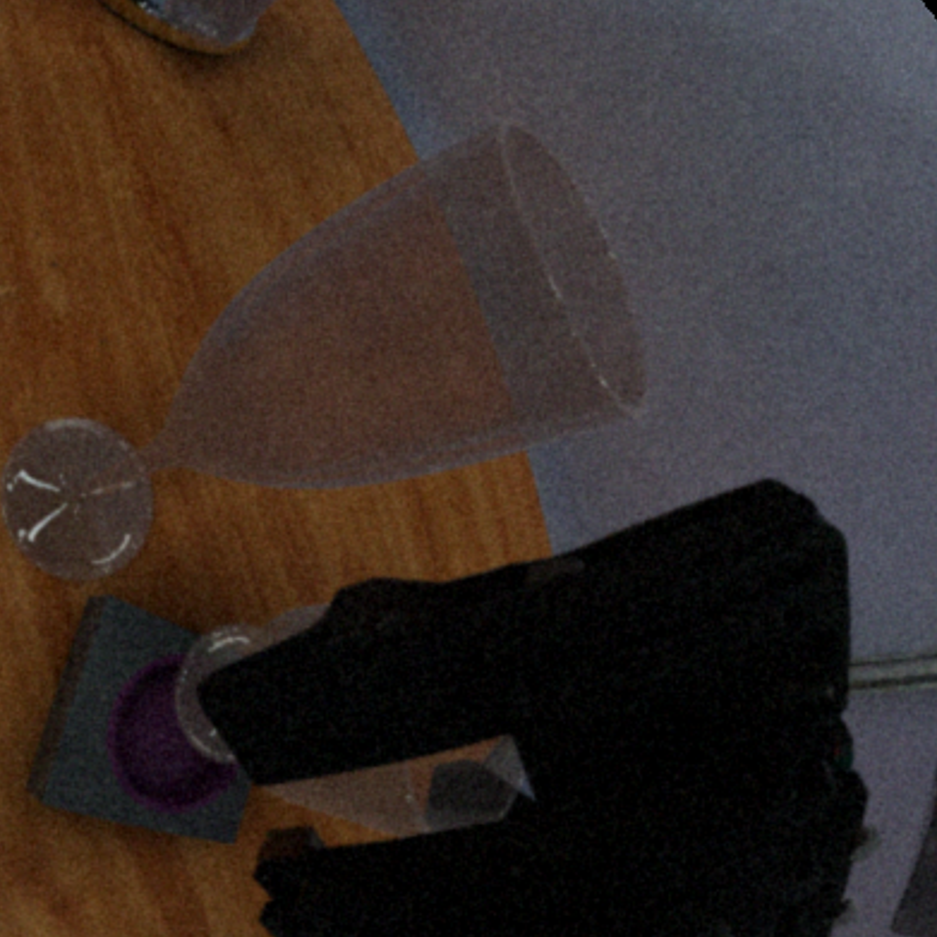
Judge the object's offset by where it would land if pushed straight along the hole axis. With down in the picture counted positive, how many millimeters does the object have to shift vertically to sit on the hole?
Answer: 21 mm
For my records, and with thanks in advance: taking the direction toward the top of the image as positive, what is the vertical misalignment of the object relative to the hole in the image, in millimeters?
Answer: +21 mm
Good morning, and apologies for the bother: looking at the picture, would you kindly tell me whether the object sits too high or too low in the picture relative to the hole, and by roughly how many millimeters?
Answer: Too high, by 21 mm
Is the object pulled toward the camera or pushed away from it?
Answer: pushed
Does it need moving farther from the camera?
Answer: No.
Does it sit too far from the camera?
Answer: Yes.
